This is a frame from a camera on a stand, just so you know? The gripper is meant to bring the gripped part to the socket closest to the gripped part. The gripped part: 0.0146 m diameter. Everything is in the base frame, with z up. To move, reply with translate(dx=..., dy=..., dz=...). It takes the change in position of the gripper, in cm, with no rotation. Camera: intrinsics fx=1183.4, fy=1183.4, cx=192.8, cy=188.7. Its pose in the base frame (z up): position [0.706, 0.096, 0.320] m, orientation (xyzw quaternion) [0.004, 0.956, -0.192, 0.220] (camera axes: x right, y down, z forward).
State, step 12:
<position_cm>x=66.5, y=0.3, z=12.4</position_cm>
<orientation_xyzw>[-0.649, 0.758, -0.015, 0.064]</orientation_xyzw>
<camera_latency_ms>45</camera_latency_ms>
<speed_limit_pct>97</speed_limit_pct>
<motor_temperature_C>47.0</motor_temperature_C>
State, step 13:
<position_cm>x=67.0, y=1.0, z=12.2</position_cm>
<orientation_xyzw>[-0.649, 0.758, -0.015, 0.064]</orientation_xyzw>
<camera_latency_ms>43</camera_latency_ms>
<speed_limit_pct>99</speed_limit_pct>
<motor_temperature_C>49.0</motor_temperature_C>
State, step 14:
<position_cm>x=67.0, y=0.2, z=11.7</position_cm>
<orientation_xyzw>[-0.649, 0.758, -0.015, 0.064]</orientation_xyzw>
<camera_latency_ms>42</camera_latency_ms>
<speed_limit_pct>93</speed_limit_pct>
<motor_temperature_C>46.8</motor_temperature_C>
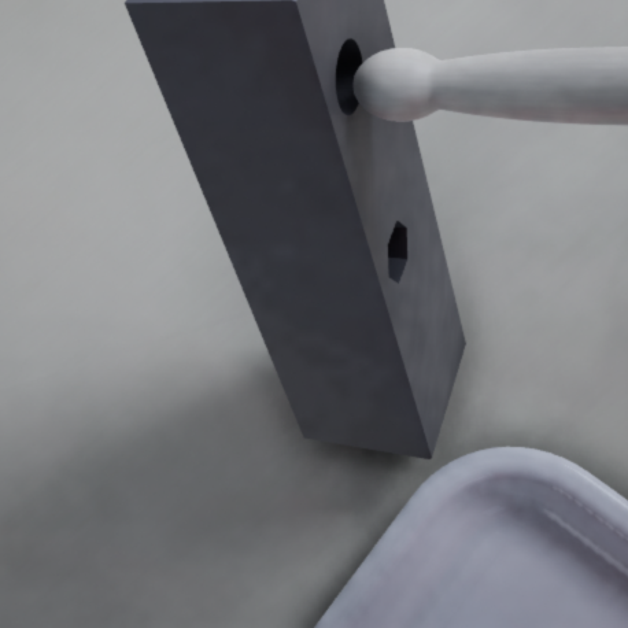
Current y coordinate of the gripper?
0.2 cm

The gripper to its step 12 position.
translate(dx=-0.5, dy=0.1, dz=0.7)

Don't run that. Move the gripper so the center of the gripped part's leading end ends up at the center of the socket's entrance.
translate(dx=0.0, dy=0.0, dz=0.3)
